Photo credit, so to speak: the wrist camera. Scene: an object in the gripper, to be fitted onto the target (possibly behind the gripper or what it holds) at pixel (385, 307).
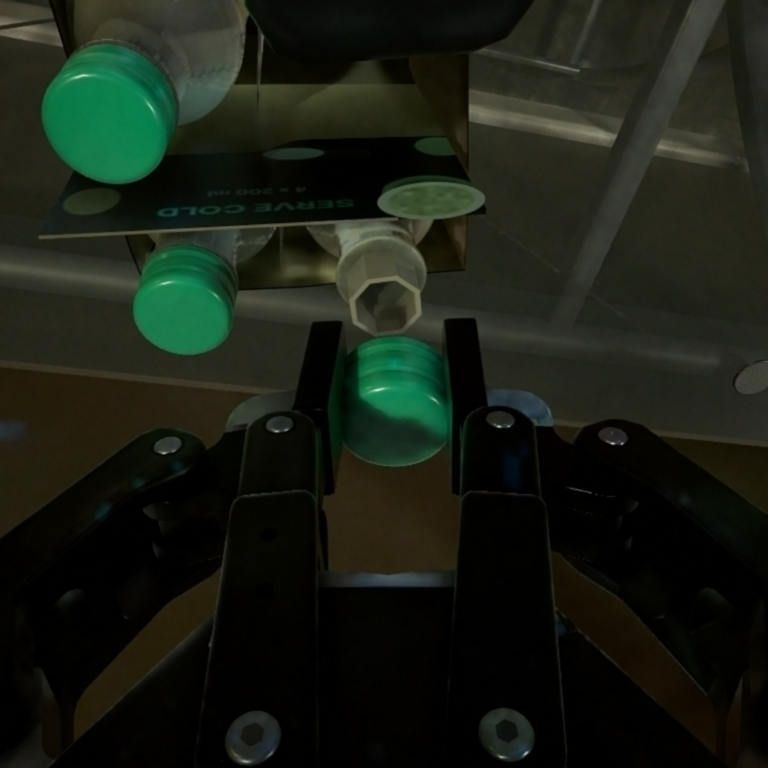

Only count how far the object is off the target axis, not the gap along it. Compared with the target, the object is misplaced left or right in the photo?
Left
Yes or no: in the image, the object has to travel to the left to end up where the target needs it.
No
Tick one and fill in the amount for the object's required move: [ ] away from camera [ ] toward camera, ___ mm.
Away from camera, 3.1 mm
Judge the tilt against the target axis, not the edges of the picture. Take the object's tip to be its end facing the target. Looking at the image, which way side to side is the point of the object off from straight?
Right
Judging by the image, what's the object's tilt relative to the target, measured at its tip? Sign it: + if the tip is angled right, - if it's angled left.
5.7°
